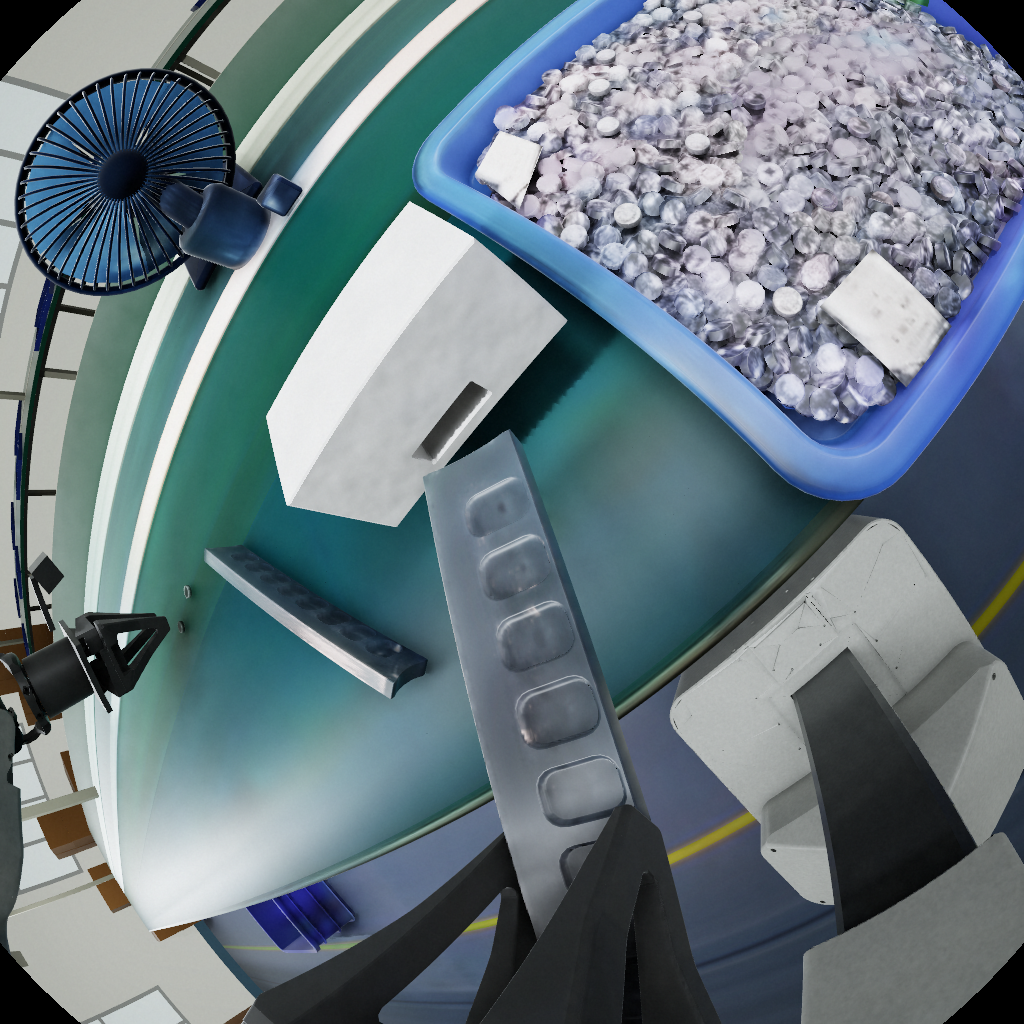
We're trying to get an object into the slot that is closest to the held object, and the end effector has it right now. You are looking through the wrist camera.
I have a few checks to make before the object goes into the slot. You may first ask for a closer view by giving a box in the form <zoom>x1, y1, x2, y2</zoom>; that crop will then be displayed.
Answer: <zoom>270, 360, 810, 900</zoom>
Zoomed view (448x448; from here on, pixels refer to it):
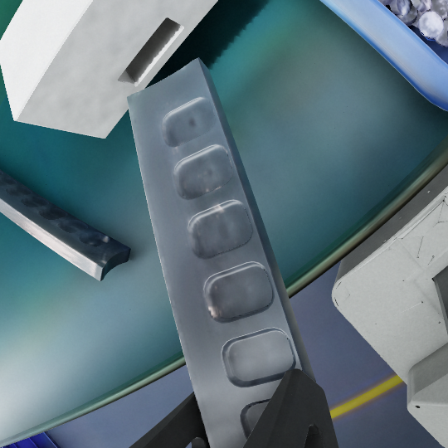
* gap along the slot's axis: 21.1 mm
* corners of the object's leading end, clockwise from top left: [125, 96], [198, 56], [209, 69], [139, 107]
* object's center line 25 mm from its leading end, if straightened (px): [198, 127]
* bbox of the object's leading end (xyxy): [125, 56, 209, 107]
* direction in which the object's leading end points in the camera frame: [-0.25, -0.81, 0.53]
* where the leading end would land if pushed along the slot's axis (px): [145, 52]

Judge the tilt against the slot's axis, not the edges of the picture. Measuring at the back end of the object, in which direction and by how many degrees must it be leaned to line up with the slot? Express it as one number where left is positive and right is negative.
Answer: -15°

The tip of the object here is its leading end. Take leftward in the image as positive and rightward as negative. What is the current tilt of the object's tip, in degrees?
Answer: -15°

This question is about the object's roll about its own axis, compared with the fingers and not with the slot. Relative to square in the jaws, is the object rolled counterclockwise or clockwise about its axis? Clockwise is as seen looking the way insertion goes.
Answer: clockwise

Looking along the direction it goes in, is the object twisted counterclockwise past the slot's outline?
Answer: No.

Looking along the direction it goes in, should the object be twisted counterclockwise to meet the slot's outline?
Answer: Yes.
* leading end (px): [167, 82]

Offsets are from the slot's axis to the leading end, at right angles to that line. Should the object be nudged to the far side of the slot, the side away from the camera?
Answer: Yes

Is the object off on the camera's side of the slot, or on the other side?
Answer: the camera's side
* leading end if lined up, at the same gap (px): [172, 84]
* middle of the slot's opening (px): [150, 53]
